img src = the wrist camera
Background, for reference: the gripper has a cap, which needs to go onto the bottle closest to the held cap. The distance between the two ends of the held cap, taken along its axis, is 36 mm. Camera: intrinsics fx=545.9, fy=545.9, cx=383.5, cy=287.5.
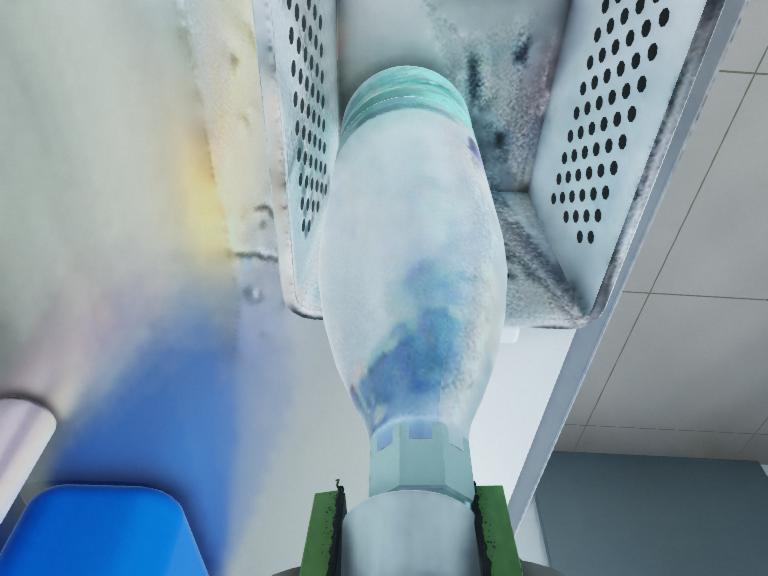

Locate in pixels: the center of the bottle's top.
(421, 513)
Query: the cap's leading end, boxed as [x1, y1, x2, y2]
[342, 487, 477, 554]
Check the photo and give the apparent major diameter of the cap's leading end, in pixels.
135 px
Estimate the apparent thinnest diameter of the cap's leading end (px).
68 px
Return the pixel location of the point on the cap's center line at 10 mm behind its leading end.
(411, 563)
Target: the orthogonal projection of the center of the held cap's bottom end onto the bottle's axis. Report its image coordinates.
(422, 523)
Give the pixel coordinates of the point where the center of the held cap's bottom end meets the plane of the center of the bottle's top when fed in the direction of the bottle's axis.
(409, 513)
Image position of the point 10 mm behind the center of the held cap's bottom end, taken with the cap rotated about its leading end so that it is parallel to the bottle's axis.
(410, 563)
